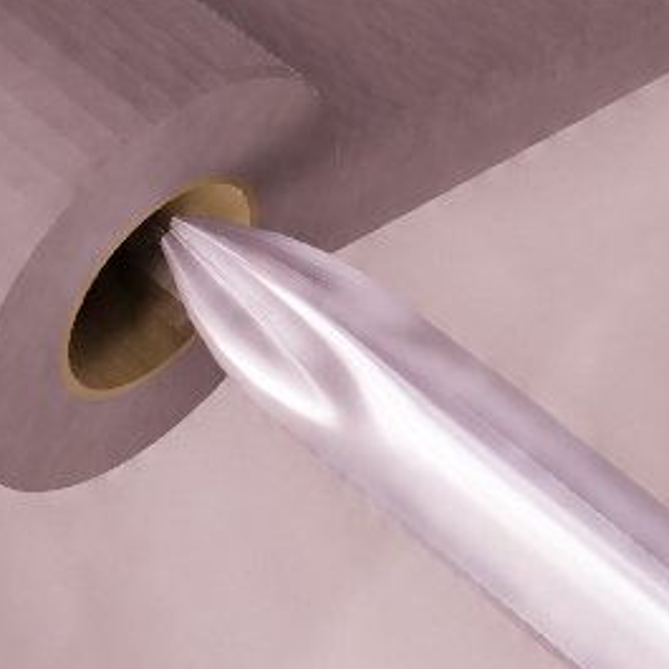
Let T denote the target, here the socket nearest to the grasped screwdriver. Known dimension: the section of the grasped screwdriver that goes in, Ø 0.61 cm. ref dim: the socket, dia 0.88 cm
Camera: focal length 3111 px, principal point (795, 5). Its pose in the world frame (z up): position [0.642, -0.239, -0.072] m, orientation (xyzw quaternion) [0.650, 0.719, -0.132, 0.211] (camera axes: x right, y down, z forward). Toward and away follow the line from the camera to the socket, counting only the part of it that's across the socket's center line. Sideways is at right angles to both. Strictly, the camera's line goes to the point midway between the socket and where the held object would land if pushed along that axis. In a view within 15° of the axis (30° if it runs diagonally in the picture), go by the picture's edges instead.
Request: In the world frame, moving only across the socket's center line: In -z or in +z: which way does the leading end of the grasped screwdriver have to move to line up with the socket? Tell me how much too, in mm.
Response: -z, 0.9 mm
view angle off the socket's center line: 62°
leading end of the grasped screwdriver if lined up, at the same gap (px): (165, 289)
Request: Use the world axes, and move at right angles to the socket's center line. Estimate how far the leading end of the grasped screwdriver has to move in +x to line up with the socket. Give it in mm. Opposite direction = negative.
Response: 2.6
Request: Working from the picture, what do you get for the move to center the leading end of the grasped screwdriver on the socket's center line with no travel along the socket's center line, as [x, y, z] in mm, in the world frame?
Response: [2.6, -1.2, -0.9]
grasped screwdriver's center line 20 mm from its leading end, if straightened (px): (600, 557)
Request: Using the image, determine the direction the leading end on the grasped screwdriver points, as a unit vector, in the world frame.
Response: [-0.43, -0.90, 0.00]
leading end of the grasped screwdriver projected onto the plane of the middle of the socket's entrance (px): (173, 225)
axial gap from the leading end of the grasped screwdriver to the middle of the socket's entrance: 0.2 mm
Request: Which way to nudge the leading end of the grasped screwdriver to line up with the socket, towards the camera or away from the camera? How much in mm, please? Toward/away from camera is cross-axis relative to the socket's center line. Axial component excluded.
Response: away, 2.3 mm
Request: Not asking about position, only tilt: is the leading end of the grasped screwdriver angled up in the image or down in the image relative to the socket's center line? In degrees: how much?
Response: up, 1°
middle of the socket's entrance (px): (161, 287)
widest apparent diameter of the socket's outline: 252 px
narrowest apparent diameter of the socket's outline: 115 px
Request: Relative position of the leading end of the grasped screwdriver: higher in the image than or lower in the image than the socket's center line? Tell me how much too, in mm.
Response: higher, 1.9 mm
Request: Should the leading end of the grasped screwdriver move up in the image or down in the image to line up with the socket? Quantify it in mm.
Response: down, 1.9 mm
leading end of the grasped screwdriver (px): (176, 228)
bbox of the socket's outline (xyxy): [68, 184, 250, 389]
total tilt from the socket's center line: 1°
